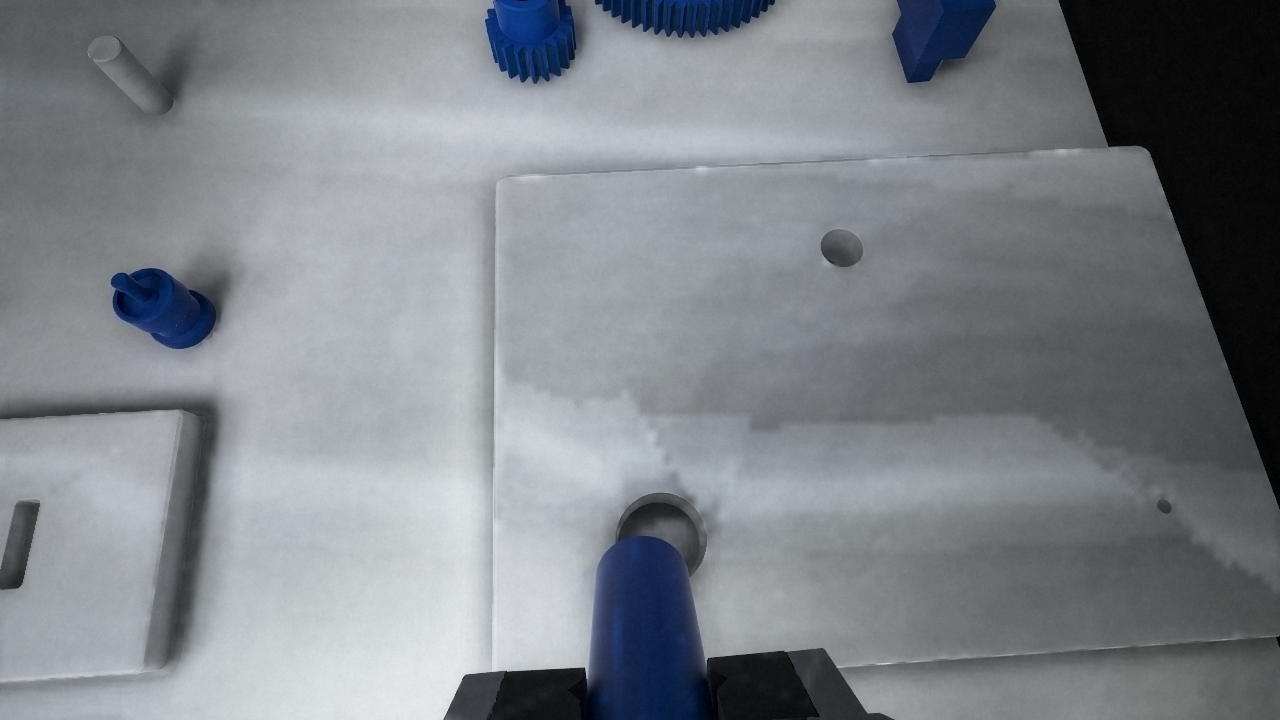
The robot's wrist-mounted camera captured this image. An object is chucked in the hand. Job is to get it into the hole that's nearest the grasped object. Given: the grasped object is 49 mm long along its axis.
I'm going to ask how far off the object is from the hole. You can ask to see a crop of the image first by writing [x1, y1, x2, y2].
[440, 260, 900, 720]
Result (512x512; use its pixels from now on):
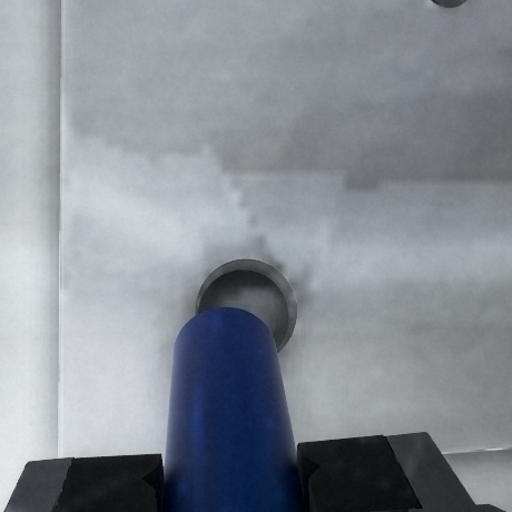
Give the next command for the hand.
Tilt the object's upper end 30° toward the top of the picture, pivoting on its leading end. Move the object 3.7 mm to the right and 7.2 mm toward the top of the picture. Then slide it straight in.
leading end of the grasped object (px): (224, 353)
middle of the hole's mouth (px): (246, 310)
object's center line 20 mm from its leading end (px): (229, 430)
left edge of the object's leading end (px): (173, 354)
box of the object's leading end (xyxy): [173, 305, 276, 400]
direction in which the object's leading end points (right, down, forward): [-0.03, -0.18, 0.98]
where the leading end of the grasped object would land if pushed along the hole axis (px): (224, 355)
